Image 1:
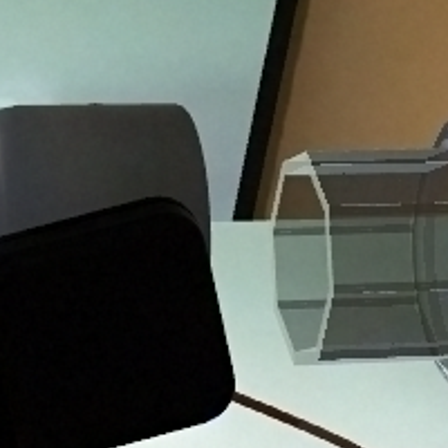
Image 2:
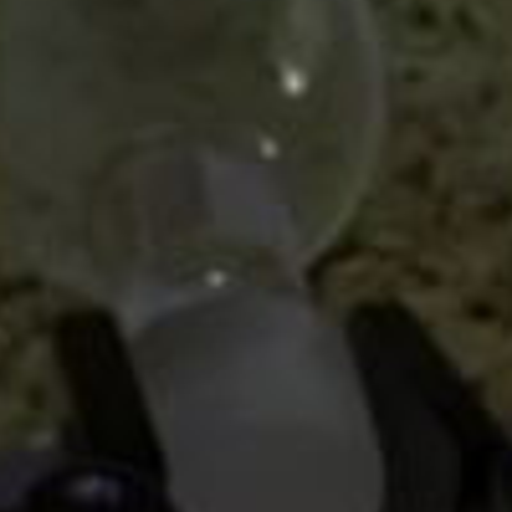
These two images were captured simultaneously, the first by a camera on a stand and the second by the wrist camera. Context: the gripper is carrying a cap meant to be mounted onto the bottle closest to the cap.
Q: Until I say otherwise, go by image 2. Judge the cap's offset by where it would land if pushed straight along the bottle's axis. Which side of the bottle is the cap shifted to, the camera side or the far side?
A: The far side, 2.0 mm.
